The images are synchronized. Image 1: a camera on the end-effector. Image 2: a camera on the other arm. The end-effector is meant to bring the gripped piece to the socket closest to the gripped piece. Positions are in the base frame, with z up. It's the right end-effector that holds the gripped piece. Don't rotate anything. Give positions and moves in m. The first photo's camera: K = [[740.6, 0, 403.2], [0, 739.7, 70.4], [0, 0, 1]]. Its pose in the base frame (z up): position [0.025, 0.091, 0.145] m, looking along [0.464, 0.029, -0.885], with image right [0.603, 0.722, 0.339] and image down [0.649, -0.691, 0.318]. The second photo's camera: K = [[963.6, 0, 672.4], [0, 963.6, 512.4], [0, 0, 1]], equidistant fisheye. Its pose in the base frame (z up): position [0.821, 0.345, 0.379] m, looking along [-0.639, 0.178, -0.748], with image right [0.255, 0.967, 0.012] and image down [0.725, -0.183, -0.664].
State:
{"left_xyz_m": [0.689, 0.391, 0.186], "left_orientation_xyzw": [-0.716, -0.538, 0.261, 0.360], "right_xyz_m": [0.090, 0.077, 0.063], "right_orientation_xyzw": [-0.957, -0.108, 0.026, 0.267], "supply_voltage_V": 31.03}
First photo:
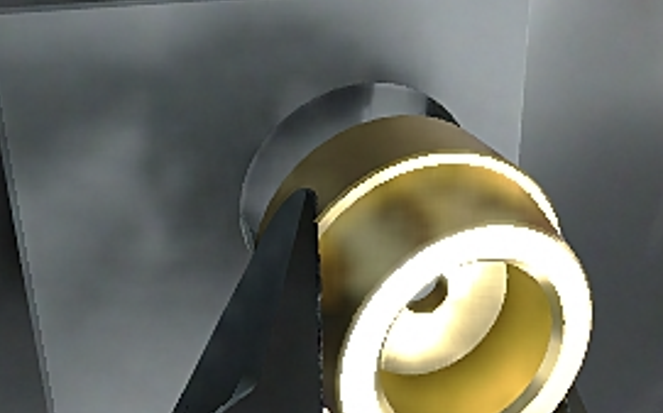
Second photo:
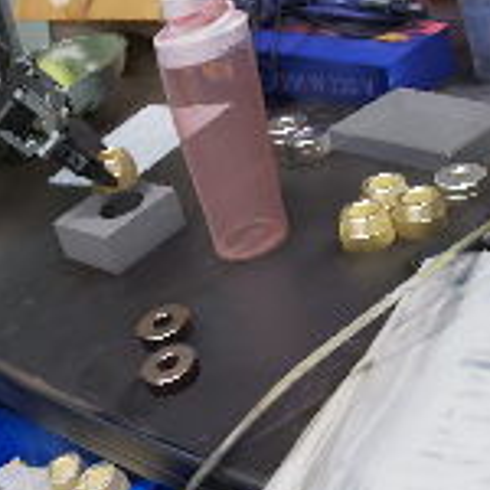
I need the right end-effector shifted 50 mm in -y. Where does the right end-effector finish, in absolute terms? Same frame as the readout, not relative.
[0.090, 0.027, 0.063]
